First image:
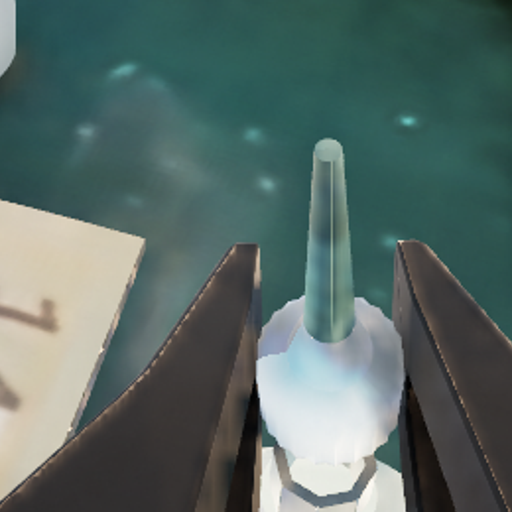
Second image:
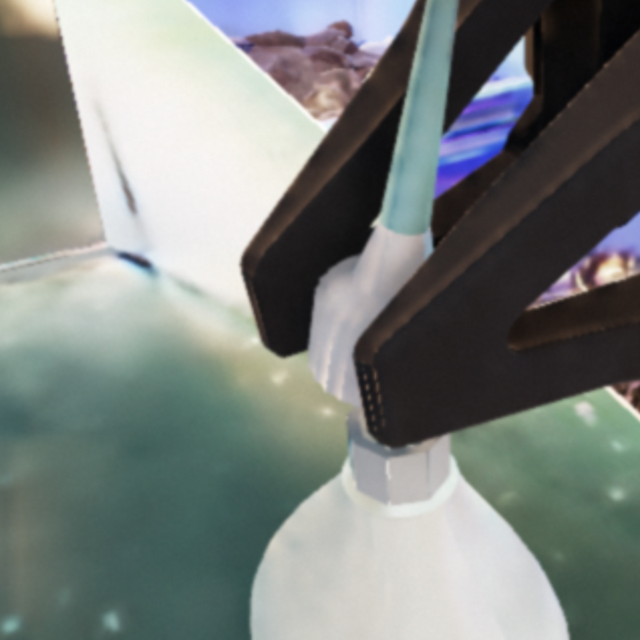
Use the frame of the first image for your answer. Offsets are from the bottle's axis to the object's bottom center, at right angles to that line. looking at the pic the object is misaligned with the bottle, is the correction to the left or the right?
to the right
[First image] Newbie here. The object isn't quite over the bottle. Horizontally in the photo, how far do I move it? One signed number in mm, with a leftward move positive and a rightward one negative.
-0.7 mm
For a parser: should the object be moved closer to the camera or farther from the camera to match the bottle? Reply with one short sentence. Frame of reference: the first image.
It should be moved closer to the camera.
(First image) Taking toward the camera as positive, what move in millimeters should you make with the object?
2.4 mm
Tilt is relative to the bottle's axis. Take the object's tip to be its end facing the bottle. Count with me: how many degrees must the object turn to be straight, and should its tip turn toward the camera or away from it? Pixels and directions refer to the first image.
9 degrees, toward the camera.
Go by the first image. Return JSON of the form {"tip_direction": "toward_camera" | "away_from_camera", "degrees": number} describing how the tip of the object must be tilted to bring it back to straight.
{"tip_direction": "toward_camera", "degrees": 9}
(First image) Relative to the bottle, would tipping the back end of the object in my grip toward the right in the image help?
Yes
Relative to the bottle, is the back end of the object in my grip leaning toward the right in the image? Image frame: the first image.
No
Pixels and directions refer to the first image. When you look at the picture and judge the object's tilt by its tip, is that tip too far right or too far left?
The tip is too far right.
